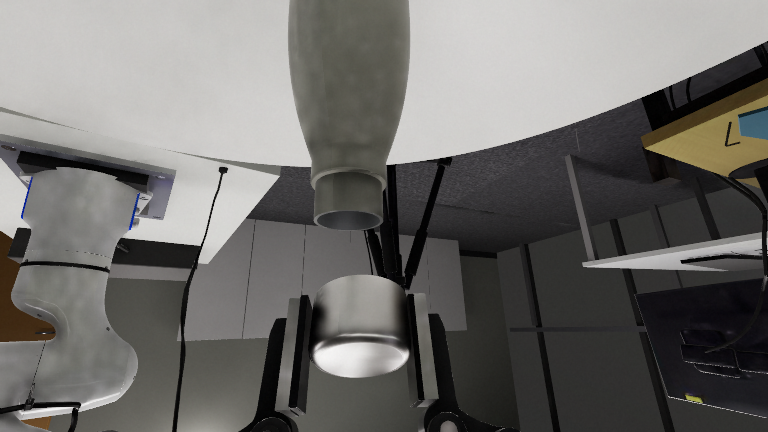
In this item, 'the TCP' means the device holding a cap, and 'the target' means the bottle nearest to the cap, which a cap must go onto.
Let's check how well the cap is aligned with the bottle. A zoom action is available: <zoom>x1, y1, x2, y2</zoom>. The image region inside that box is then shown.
<zoom>280, 160, 490, 370</zoom>
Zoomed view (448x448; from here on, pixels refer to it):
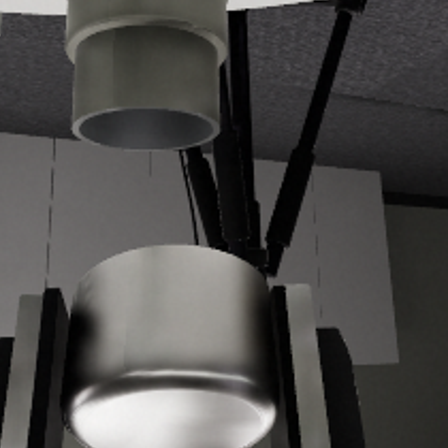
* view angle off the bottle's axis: 72°
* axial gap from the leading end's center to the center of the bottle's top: 35.1 mm
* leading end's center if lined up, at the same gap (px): [144, 297]
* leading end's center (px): [172, 296]
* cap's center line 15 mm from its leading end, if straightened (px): [172, 376]
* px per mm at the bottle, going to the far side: 1.4
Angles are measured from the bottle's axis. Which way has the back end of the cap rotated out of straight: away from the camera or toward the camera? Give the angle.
Toward the camera, 28°
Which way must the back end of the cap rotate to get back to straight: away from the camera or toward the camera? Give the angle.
Away from the camera, 28°
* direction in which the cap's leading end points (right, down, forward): [-0.05, -0.69, 0.72]
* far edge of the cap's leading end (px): [170, 345]
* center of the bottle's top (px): [146, 131]
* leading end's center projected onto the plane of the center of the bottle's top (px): [172, 130]
